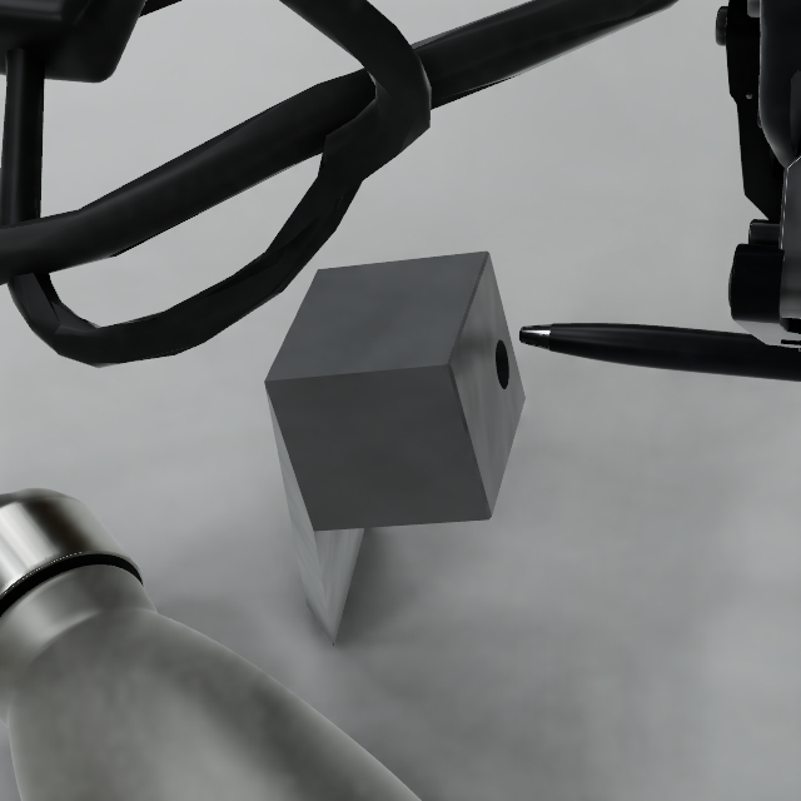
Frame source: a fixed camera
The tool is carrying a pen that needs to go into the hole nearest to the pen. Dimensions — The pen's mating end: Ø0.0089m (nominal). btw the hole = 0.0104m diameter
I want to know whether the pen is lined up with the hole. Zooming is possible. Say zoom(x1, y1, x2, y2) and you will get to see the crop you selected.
zoom(400, 210, 630, 440)
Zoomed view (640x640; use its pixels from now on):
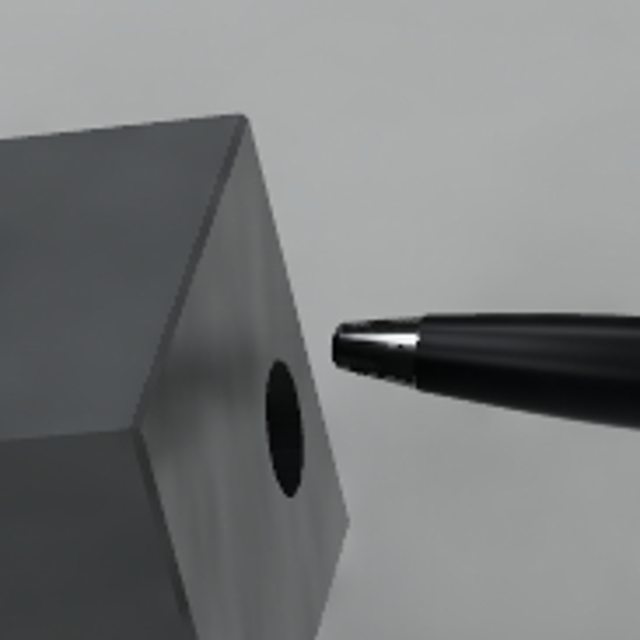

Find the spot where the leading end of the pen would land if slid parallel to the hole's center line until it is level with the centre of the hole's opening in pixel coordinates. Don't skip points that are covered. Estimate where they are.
(290, 349)

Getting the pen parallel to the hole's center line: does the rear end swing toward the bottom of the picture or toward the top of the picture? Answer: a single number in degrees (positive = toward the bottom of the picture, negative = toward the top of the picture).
-11

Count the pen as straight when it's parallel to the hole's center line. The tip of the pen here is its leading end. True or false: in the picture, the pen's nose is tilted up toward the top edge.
True

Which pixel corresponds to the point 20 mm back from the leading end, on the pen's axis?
(596, 369)

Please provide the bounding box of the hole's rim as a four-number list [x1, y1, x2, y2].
[265, 359, 303, 497]

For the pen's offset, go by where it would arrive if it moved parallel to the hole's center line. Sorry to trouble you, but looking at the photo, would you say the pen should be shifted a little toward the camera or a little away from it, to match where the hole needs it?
toward

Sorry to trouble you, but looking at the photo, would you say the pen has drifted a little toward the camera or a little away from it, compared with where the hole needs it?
away

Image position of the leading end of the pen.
(334, 344)

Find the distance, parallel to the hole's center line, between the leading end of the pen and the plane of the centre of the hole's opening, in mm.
3.5 mm

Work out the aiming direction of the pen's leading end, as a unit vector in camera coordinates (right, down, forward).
[-0.95, -0.10, 0.29]

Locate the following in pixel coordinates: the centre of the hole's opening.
(284, 428)

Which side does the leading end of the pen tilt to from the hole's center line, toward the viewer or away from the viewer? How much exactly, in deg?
0°
